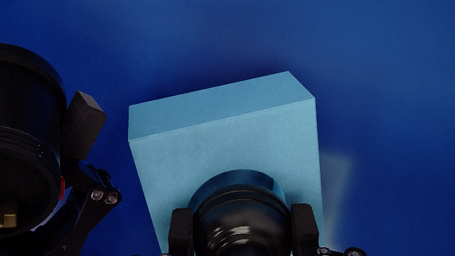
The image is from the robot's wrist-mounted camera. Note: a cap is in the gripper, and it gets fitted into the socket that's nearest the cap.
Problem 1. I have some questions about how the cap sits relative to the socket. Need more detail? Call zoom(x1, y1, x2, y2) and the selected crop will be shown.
zoom(150, 86, 320, 256)
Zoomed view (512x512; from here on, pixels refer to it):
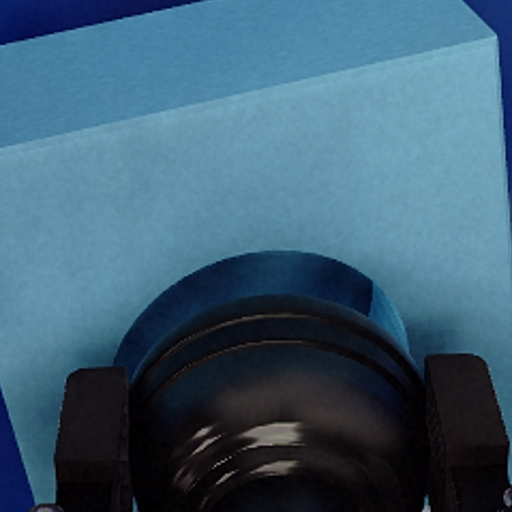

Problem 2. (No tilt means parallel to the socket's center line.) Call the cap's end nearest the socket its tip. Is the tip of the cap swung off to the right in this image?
Yes.

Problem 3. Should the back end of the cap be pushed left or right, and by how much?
Right, 10°
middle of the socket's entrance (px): (261, 382)
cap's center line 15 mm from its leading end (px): (281, 495)
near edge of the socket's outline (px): (219, 260)
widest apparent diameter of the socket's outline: 308 px
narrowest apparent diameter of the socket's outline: 243 px
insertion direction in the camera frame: [-0.19, -0.43, 0.88]
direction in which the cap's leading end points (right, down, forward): [-0.02, -0.45, 0.89]
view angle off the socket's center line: 39°
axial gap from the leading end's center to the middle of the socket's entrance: 7.8 mm
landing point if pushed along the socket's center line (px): (263, 383)
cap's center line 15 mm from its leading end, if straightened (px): (301, 492)
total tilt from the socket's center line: 10°
